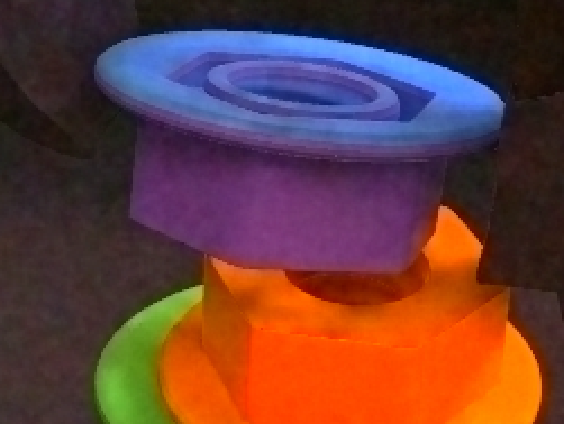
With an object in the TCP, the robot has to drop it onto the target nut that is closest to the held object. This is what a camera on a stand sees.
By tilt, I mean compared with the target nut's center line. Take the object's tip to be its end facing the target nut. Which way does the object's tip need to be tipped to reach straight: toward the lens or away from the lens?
Away from the lens, by 13.2°.
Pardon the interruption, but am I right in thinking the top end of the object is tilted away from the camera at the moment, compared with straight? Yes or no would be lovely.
Yes
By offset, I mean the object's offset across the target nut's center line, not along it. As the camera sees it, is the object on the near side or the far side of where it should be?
the near side
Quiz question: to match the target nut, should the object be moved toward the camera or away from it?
Away from it
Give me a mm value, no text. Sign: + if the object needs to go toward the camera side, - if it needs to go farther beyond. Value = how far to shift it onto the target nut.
-1.5
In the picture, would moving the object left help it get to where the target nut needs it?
No
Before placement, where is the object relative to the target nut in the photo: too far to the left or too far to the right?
It's too far to the left.
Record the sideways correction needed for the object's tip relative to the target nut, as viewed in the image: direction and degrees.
Right, 4.5°
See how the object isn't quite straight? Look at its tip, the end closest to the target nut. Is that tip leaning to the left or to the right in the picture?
Left
